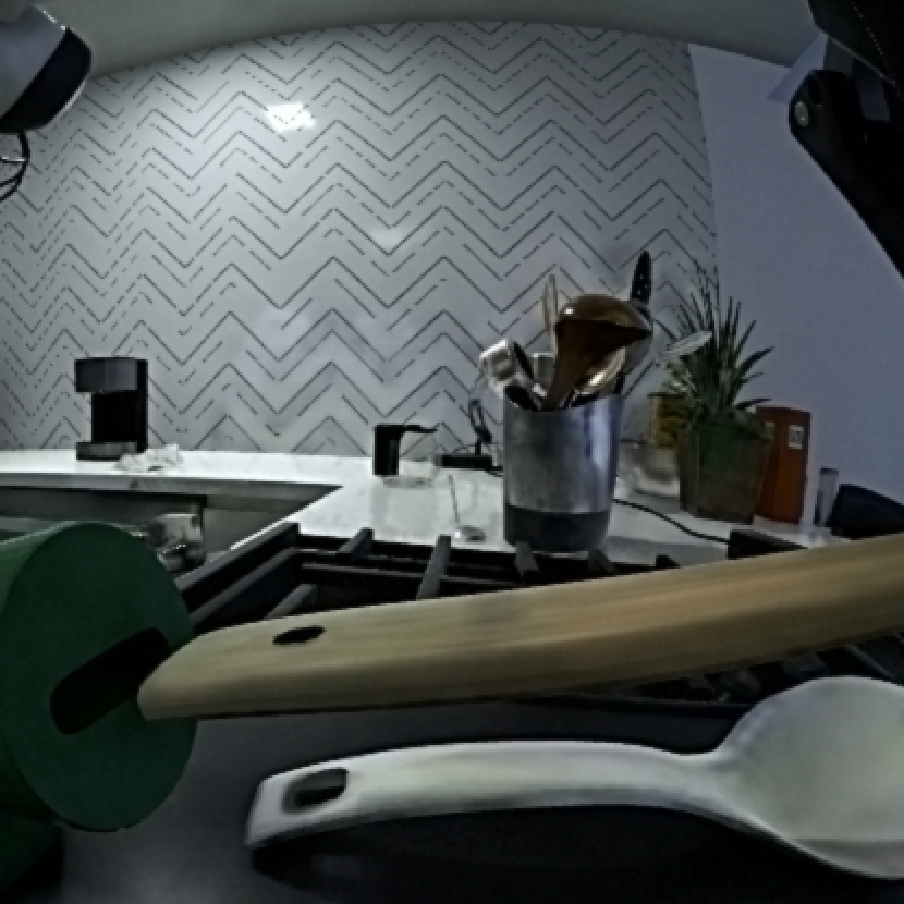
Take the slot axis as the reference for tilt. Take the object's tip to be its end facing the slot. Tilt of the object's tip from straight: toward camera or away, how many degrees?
Toward, 4.1°
